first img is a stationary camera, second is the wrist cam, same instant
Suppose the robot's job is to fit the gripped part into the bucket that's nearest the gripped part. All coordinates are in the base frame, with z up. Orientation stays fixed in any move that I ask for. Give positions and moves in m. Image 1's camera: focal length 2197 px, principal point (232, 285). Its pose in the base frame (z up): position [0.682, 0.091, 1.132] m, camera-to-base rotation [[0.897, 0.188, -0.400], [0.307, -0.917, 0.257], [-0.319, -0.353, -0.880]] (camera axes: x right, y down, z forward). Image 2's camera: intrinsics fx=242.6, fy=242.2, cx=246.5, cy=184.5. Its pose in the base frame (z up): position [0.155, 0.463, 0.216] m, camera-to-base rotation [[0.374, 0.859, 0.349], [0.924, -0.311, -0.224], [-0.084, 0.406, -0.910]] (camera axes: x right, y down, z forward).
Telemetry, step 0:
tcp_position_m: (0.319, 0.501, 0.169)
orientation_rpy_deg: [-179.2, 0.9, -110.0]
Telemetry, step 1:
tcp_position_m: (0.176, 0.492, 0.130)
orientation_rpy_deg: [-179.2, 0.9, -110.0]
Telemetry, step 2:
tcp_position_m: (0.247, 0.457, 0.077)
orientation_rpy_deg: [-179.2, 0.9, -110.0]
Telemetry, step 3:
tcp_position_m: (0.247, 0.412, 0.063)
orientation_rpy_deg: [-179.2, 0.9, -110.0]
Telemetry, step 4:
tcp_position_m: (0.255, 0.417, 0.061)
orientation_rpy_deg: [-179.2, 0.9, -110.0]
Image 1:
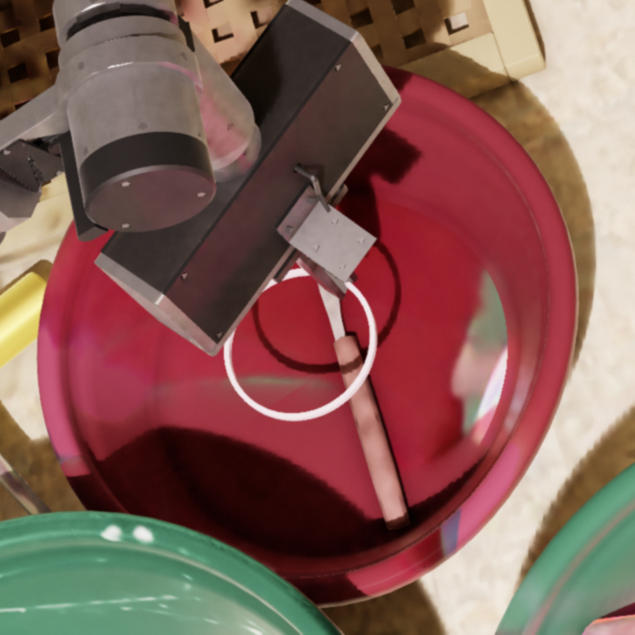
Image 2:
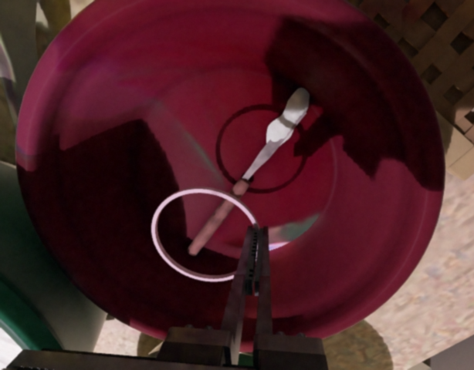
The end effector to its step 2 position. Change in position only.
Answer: (-0.008, 0.040, 0.016)
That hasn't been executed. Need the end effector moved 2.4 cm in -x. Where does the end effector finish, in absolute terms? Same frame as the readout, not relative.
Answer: (0.231, 0.417, 0.061)
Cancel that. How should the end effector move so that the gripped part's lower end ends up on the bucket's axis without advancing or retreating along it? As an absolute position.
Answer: (0.247, 0.429, 0.061)
